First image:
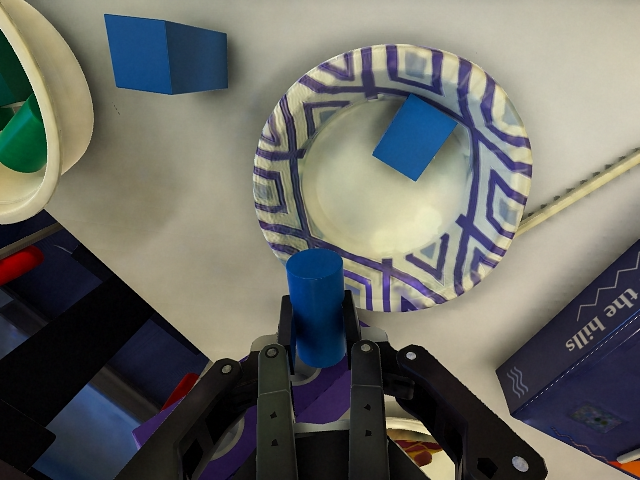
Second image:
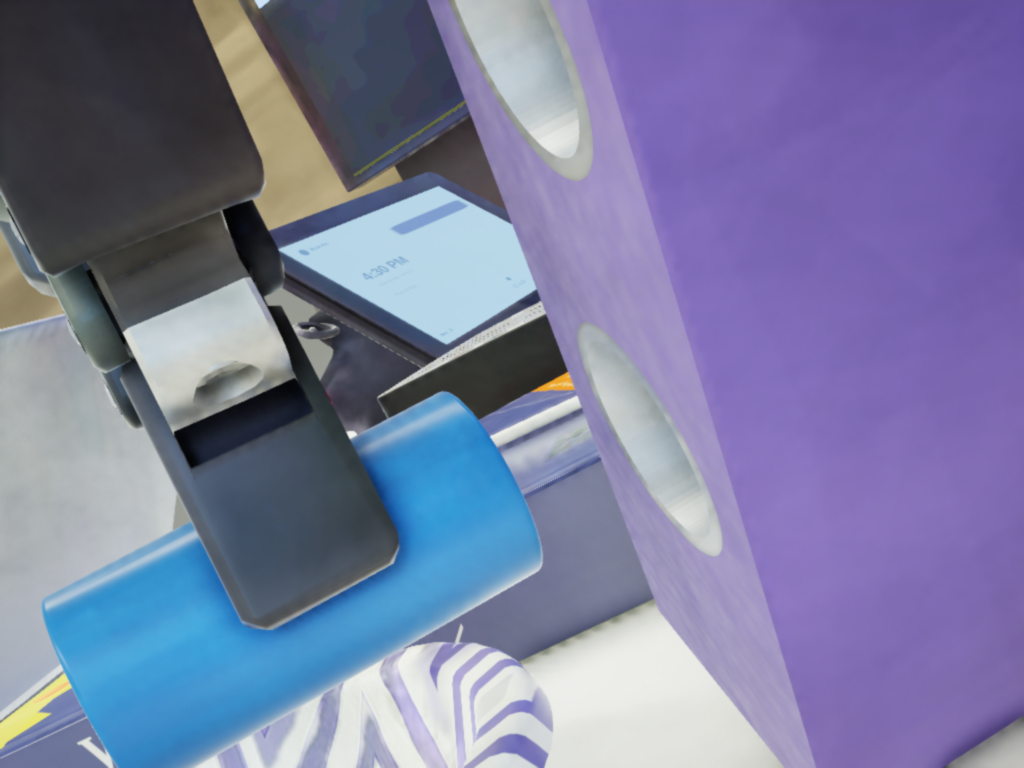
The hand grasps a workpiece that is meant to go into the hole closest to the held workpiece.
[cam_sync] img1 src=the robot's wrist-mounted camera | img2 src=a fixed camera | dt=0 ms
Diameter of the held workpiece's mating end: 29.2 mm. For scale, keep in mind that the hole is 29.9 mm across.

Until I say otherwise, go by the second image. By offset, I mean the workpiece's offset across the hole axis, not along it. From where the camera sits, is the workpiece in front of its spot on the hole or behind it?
behind

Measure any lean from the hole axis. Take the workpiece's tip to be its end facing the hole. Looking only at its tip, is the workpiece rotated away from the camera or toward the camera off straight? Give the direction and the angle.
Away from the camera, 7°

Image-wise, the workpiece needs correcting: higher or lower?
Lower

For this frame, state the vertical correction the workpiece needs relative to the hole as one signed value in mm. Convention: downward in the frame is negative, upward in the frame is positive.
-5.7 mm
